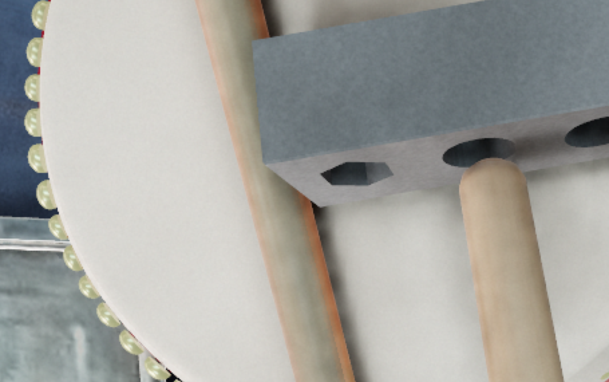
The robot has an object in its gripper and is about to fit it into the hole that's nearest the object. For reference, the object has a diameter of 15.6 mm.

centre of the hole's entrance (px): [479, 153]
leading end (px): [489, 165]
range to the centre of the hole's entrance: 14.8 cm
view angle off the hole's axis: 69°
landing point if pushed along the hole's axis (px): [487, 152]
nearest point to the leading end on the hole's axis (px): [481, 166]

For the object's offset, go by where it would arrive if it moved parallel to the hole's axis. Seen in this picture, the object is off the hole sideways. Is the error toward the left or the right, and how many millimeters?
Toward the right, 2 mm

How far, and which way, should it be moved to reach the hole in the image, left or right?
2 mm left

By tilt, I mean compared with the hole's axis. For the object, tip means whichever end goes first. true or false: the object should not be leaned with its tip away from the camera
true

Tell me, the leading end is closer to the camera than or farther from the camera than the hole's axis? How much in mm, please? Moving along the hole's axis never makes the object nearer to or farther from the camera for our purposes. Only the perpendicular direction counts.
0 mm
